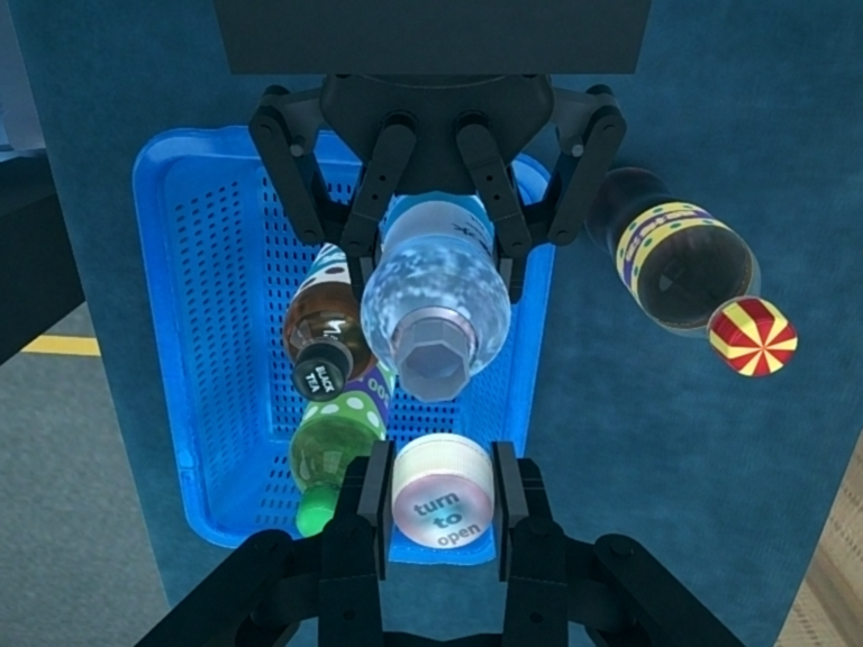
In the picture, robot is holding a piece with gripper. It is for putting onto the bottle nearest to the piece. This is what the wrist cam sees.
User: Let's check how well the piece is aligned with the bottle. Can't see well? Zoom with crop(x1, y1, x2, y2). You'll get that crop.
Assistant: crop(330, 340, 590, 600)
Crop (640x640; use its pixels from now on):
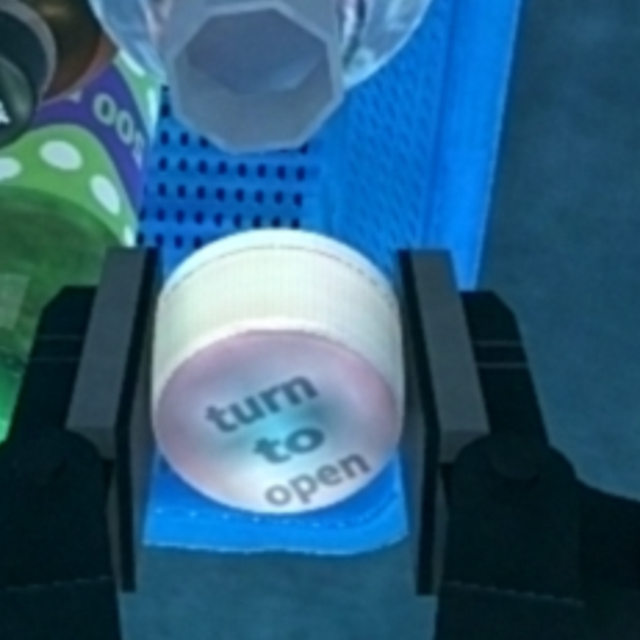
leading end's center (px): (277, 329)
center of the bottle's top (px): (253, 78)
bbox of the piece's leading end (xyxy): [153, 227, 401, 422]
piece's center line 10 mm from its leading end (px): (277, 384)
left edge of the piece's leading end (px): (153, 326)
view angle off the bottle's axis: 31 degrees
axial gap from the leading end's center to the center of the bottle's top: 0.029 m
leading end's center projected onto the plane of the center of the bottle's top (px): (278, 192)
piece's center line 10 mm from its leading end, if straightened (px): (277, 385)
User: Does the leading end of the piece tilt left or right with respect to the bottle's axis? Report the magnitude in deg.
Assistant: 0 degrees
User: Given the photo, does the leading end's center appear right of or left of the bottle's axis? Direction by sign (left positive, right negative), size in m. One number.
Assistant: -0.004
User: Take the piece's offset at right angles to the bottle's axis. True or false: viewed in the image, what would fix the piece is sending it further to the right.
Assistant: False
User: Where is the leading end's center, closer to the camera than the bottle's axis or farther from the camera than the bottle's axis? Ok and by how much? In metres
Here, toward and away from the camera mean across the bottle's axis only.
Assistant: 0.019 m farther
